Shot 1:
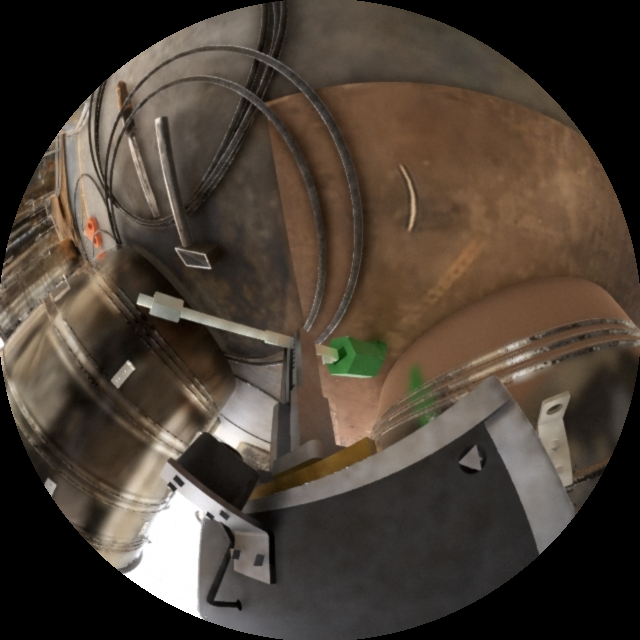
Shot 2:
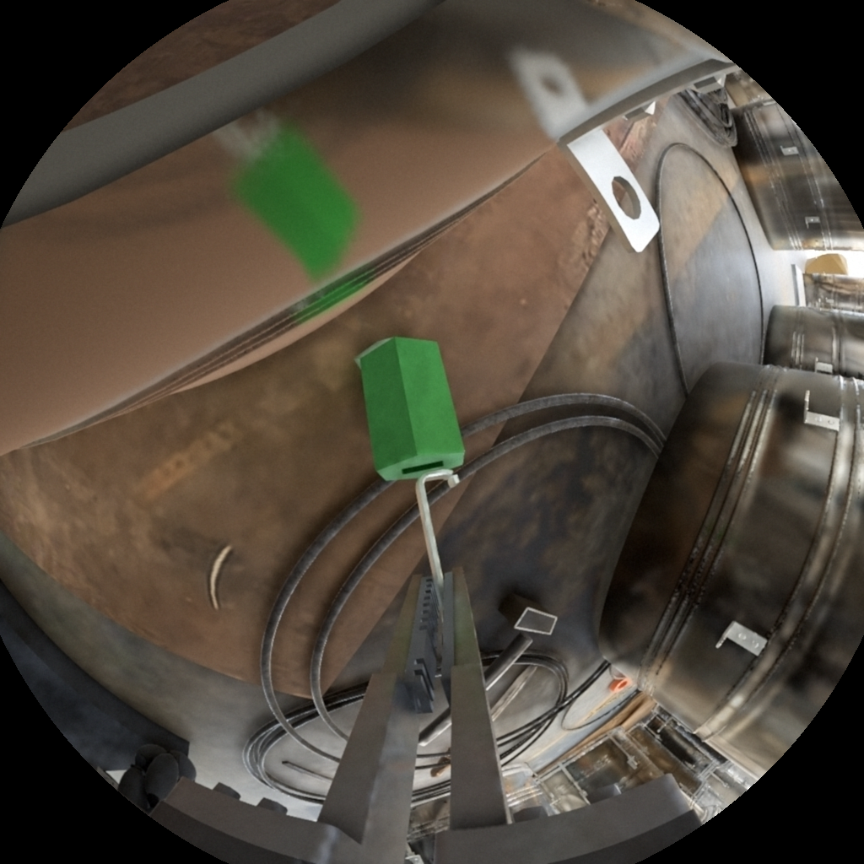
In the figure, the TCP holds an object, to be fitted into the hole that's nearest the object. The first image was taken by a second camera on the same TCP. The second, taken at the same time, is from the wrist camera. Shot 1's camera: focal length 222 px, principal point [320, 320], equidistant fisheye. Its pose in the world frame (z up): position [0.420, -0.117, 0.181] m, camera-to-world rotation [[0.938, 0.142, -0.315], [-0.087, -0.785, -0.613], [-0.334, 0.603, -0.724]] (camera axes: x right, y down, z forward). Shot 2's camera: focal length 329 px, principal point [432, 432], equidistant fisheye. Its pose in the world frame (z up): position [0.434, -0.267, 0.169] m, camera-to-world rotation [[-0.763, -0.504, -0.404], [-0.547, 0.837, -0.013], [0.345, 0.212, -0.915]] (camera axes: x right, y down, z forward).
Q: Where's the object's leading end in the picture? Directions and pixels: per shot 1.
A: [333, 357]
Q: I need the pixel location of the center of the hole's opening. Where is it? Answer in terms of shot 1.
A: [338, 355]
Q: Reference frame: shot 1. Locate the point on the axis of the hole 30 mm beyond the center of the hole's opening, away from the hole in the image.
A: [313, 350]
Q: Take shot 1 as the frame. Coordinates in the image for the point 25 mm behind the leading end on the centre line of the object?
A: [312, 352]
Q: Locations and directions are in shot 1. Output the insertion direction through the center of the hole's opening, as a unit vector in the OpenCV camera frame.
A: [0.70, 0.25, 0.67]
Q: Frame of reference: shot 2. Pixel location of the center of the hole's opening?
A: [422, 467]
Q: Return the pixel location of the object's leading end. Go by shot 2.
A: [434, 471]
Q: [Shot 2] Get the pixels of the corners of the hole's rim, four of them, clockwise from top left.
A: [399, 469], [443, 460], [443, 466], [402, 474]
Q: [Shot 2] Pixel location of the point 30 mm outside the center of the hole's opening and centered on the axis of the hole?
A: [438, 548]
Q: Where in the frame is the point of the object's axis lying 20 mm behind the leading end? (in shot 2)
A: [445, 525]
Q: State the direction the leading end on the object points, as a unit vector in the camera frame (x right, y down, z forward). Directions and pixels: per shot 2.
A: [-0.19, -0.93, 0.32]
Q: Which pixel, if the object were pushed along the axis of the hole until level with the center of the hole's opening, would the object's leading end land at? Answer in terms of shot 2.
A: [433, 465]
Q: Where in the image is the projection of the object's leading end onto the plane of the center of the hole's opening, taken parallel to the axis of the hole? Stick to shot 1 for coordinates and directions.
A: [335, 357]
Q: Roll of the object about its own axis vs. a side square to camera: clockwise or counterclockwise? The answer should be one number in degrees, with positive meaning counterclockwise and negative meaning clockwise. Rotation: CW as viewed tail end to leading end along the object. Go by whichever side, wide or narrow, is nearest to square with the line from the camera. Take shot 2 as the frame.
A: -11
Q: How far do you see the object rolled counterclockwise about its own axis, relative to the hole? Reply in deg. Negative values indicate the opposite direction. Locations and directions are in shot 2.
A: -12
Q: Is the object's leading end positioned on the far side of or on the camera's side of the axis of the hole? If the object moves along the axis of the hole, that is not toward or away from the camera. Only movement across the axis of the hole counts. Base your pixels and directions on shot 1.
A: far side
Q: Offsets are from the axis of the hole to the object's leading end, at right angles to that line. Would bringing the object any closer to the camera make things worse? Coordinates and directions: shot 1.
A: No
